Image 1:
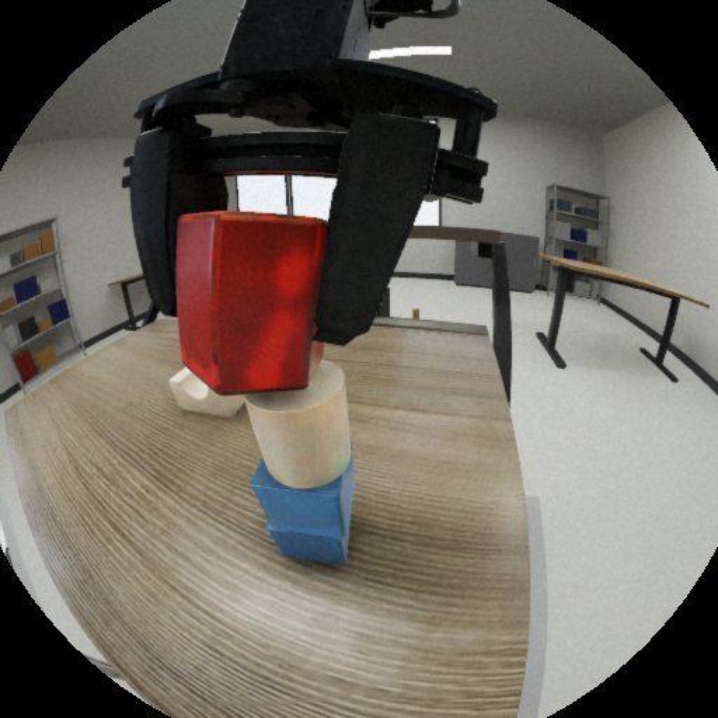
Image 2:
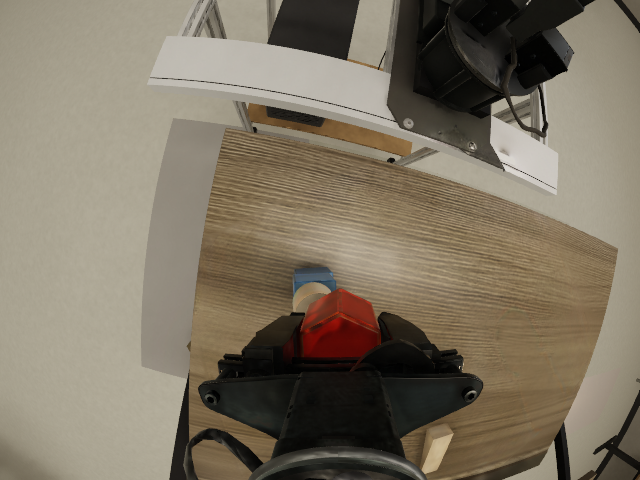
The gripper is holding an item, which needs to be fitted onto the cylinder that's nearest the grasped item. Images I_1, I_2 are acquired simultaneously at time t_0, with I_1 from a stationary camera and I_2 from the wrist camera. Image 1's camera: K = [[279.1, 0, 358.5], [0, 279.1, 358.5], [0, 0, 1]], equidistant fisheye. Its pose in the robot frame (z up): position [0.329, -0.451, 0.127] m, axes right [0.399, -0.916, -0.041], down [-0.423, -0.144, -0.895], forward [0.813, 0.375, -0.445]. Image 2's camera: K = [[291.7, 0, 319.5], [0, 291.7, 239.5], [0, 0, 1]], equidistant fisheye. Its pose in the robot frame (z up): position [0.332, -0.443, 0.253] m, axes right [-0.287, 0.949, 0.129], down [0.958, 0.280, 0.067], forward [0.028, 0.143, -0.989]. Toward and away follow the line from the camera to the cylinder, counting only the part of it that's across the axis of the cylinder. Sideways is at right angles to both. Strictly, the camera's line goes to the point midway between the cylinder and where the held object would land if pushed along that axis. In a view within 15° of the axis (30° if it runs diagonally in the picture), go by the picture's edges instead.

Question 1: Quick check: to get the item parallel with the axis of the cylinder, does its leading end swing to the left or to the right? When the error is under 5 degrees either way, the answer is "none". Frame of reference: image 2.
left
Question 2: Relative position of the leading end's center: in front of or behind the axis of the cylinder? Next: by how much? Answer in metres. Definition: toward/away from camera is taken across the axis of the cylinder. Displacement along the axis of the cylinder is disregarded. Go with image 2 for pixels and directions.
behind, 0.0064 m
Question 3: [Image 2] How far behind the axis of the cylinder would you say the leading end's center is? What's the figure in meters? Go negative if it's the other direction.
0.0064
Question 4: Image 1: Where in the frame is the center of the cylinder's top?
(292, 379)
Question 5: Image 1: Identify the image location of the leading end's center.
(253, 362)
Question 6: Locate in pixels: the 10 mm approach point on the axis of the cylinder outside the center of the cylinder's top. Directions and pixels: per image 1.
(287, 346)
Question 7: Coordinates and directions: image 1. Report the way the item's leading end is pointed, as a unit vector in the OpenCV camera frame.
[-0.16, 0.90, 0.41]
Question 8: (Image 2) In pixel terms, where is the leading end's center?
(339, 319)
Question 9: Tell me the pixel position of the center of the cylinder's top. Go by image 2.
(318, 316)
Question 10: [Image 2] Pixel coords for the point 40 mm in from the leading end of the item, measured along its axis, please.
(340, 352)
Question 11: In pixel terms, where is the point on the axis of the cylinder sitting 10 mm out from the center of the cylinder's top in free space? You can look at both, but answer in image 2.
(320, 321)
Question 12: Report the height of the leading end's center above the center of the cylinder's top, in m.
0.0043 m
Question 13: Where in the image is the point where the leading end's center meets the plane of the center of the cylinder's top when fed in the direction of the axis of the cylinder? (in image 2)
(338, 317)
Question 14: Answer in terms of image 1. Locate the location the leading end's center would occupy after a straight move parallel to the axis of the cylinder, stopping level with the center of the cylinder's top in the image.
(257, 375)
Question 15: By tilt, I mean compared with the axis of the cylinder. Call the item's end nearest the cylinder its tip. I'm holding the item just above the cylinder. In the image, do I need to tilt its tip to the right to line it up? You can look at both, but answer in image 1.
Yes
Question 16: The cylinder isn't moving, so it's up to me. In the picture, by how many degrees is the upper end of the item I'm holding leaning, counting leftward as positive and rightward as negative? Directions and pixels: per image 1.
-11°
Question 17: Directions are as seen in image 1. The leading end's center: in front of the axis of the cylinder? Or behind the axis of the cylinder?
behind
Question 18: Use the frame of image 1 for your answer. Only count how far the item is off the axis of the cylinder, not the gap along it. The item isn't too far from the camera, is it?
Yes, it is.
